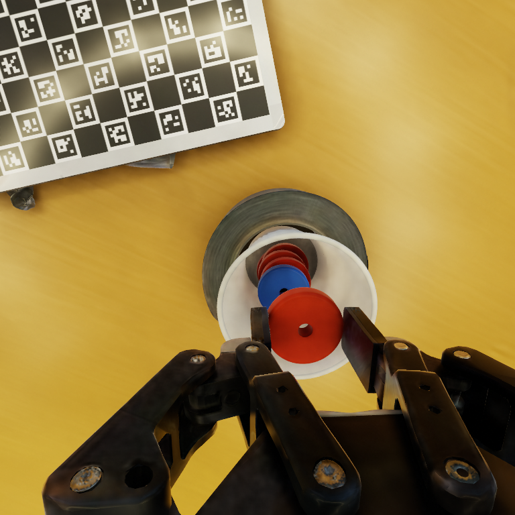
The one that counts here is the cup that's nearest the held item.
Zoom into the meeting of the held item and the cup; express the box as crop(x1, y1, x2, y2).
crop(140, 120, 460, 440)
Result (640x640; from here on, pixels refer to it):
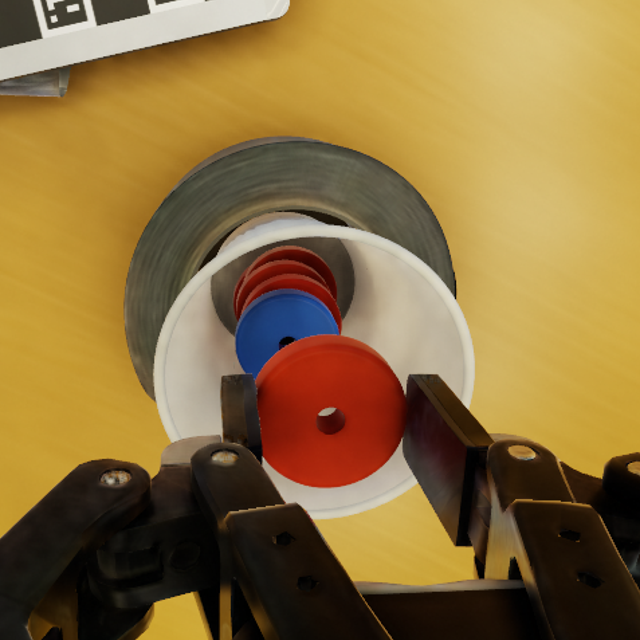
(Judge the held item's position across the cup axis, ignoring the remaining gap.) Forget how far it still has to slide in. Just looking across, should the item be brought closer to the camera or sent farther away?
farther away
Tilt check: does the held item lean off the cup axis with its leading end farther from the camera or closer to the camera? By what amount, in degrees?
1° closer
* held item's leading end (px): [323, 402]
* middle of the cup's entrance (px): [314, 383]
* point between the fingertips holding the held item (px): [326, 409]
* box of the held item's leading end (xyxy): [249, 332, 397, 469]
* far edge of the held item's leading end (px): [345, 465]
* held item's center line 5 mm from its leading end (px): [327, 411]
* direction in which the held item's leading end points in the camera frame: [-0.04, -0.26, 0.96]
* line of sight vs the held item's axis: 27°
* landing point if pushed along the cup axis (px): [311, 368]
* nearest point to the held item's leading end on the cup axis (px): [327, 419]
